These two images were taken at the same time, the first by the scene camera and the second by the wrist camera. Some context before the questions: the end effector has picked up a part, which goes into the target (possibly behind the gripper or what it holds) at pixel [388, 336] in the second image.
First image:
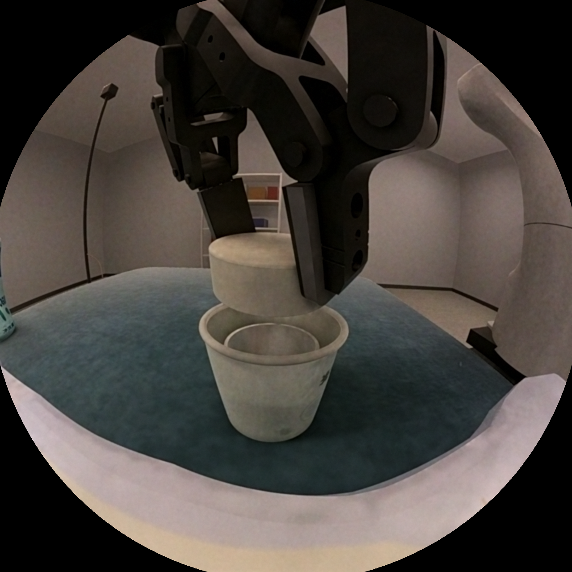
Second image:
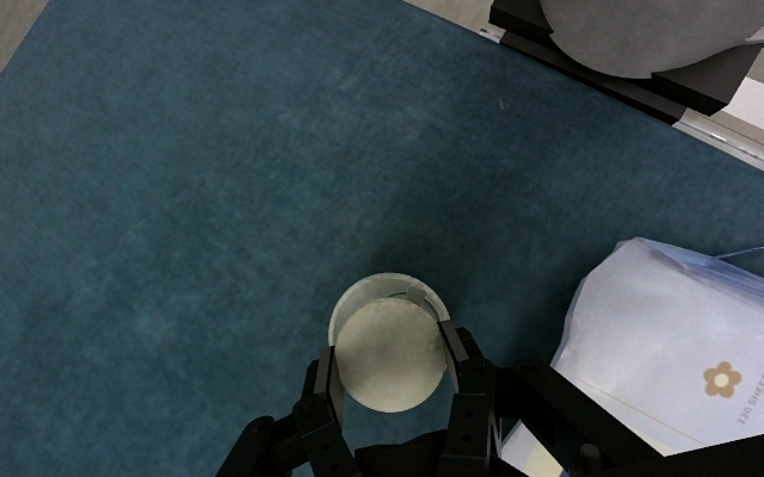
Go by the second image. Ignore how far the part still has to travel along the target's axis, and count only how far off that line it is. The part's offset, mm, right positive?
3.4 mm

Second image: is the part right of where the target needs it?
yes

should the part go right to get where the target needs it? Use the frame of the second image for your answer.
no

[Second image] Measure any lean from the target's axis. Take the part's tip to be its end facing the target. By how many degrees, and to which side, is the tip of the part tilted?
10° to the left

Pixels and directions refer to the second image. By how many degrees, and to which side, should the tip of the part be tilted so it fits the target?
10° to the right

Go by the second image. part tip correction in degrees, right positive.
10

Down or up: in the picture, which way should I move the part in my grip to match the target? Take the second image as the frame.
up

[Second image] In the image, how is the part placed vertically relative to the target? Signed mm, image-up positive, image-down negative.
-3.0 mm

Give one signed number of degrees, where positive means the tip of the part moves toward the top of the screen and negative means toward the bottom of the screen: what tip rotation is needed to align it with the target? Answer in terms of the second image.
-4

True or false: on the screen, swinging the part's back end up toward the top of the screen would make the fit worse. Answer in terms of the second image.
False

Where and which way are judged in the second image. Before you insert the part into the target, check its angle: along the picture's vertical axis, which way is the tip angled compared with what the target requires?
Up
